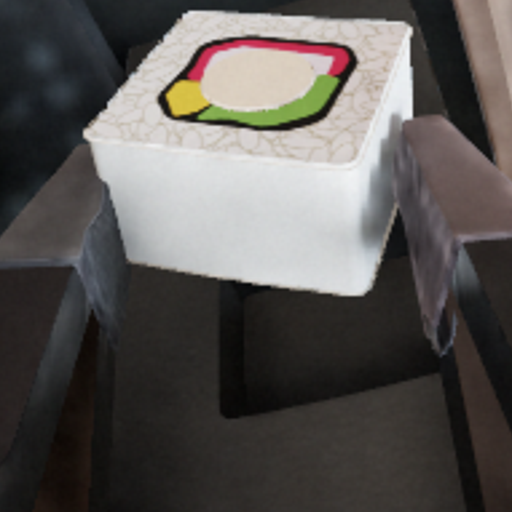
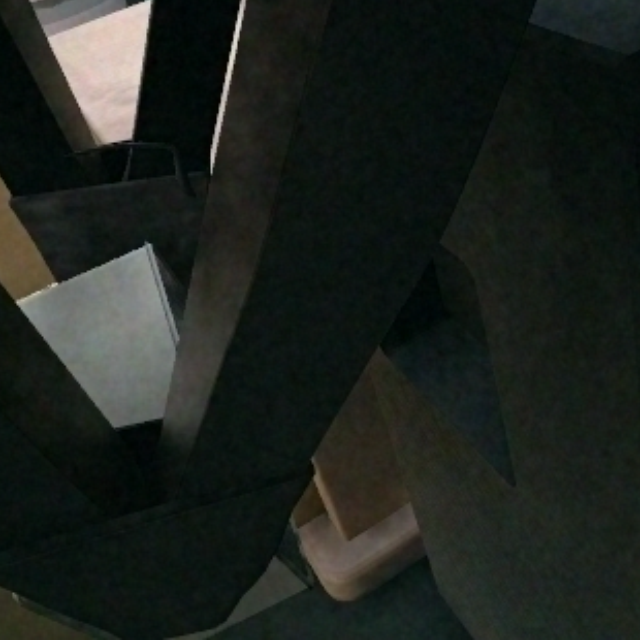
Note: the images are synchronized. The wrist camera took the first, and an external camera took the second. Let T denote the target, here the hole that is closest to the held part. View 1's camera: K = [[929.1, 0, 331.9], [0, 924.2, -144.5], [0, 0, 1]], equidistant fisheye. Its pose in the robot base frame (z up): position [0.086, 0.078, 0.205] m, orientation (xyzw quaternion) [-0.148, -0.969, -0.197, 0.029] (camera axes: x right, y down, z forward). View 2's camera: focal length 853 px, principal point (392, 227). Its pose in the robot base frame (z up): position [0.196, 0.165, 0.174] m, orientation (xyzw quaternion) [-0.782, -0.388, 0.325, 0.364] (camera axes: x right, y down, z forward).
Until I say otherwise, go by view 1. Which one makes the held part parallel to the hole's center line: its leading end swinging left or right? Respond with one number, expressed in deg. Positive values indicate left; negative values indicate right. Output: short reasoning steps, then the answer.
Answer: Leading end at (274, 200)
20 mm back along its center line: (259, 89)
If it were straight, that would be at (229, 101)
The difference has a component of 32.3 px right
At about 7.22 px/mm, that's 32.3 / 7.22 = 4.5 mm
Its back end leans asin(4.5 / 20) = 13° that way, so its leading end points left
=> -13
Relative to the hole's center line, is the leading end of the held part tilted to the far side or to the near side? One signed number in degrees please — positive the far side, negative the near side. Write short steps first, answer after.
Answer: If it were straight, the held part would be seen about 48° from end-on
It's seen about 51° from end-on
Its back end leans 51 - 48 = 3° to the far side, so its leading end points to the near side
=> -3
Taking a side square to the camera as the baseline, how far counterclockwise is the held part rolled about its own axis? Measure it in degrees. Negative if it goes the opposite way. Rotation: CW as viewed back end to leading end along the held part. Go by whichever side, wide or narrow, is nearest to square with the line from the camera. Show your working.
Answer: Across its leading end, its midline runs from (161, 185) to (398, 212)
Square to the camera, that would run from (151, 214) to (397, 182)
So it's rolled about 22° clockwise
=> -22
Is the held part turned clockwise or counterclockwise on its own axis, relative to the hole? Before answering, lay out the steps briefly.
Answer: Across its leading end, its midline runs from (161, 185) to (398, 212)
Matched to the hole, that would run from (151, 209) to (399, 186)
So it's rolled about 19° clockwise
=> clockwise
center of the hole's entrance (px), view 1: (325, 307)
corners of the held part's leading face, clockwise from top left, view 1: (203, 121), (420, 139), (370, 301), (110, 261)
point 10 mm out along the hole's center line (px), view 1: (308, 271)
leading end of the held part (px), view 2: (235, 418)
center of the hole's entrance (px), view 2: (416, 317)
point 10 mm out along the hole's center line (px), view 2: (353, 352)
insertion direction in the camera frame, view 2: [0.84, -0.43, 0.32]
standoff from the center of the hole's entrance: 27.4 mm
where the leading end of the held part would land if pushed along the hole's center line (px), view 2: (415, 317)
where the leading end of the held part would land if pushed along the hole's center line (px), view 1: (326, 307)
